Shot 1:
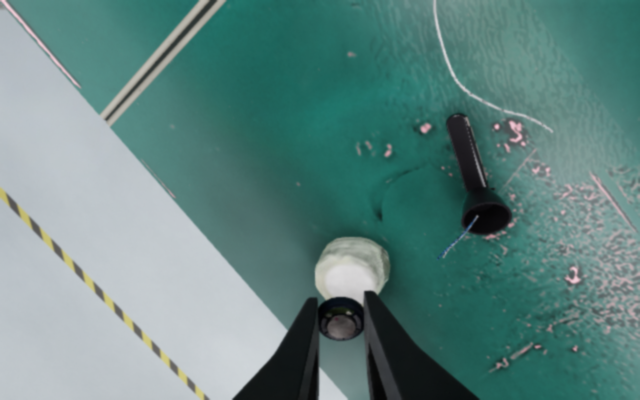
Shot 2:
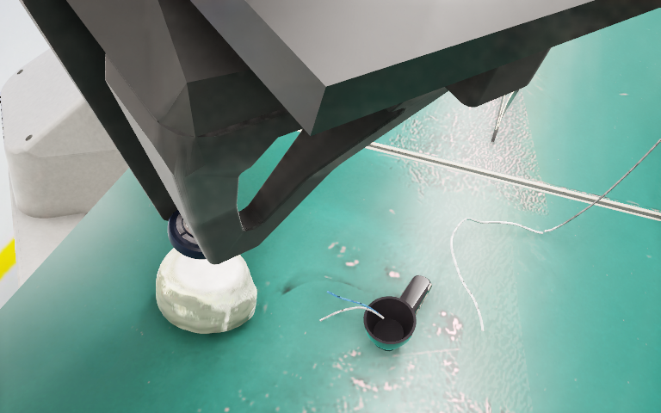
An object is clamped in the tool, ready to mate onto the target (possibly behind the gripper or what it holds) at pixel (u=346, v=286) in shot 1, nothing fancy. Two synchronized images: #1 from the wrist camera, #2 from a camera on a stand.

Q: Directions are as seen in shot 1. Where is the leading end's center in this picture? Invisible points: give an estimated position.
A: (340, 316)
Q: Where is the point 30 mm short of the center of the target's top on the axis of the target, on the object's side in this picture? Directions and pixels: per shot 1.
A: (326, 356)
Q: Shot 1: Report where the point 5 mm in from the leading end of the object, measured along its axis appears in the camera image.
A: (341, 327)
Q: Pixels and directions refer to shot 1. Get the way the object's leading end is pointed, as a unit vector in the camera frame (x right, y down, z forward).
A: [0.02, -0.44, 0.90]
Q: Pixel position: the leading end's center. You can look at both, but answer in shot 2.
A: (199, 233)
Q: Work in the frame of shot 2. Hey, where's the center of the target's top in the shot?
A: (204, 265)
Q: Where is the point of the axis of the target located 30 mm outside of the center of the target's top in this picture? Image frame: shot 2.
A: (205, 173)
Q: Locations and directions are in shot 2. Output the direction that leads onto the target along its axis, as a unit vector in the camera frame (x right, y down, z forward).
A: [-0.13, 0.78, 0.62]
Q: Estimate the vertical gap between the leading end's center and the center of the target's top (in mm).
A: 12.4 mm
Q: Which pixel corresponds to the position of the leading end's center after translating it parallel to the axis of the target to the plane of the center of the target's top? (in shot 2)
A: (199, 269)
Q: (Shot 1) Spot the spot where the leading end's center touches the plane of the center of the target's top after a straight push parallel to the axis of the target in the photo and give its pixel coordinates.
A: (347, 290)
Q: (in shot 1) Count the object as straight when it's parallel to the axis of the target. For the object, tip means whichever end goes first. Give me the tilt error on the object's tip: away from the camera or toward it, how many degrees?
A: Away from the camera, 3.1°
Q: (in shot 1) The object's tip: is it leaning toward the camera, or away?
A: away
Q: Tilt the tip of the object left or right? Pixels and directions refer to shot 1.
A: Right
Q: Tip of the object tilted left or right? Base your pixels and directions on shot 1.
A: Left
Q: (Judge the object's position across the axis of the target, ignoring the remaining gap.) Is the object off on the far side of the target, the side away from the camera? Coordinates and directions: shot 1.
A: Yes
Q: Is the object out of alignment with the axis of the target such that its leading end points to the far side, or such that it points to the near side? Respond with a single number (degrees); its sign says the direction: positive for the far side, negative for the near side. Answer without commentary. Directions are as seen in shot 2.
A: +11.6
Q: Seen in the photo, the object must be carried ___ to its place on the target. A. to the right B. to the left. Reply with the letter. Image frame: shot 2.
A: A
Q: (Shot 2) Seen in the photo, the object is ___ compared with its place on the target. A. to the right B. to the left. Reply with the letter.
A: B
